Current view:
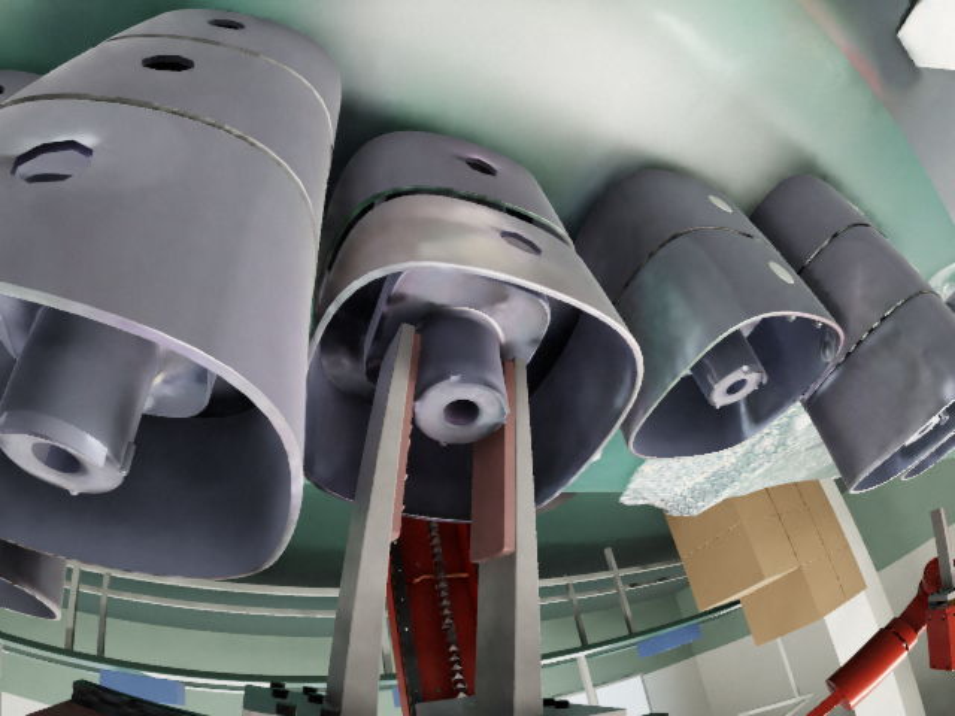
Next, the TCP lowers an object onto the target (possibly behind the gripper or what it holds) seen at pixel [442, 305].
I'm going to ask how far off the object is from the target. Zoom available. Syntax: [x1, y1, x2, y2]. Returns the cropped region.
[170, 10, 720, 560]
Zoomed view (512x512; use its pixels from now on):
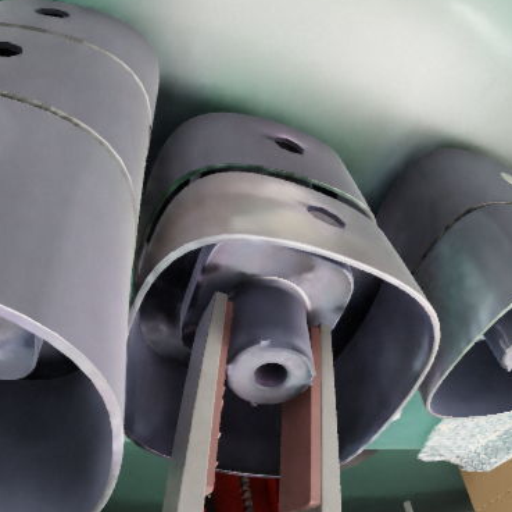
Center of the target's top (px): (252, 274)
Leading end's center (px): (260, 296)
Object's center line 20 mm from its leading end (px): (265, 334)
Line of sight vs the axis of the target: 43.0°
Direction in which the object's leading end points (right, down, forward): [-0.11, -0.61, 0.78]
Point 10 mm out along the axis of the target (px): (256, 295)
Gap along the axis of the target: 10.1 mm
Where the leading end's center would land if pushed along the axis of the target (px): (256, 276)

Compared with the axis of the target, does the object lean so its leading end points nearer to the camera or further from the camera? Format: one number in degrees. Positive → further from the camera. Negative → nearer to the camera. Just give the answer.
11.5

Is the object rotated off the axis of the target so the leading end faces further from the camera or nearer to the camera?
Further

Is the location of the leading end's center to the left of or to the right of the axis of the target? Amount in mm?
1.2 mm right

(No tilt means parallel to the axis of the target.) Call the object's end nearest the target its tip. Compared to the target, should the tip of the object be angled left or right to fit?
Left.
